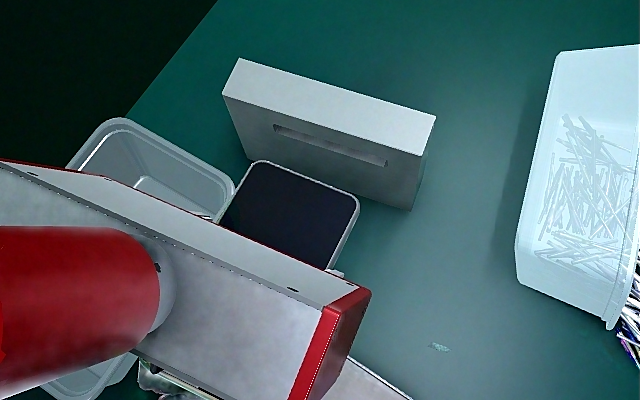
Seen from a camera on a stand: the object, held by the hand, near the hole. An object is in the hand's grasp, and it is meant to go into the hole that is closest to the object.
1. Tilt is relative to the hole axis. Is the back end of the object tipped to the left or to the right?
left

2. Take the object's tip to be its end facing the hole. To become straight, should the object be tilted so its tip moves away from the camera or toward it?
It should be tilted so its tip moves toward the camera.

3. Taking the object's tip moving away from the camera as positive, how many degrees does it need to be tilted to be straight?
-6°

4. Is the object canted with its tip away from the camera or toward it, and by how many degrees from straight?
Tip away from the camera, 6°

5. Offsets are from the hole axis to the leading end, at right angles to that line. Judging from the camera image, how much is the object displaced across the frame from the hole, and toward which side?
3.6 mm toward the left
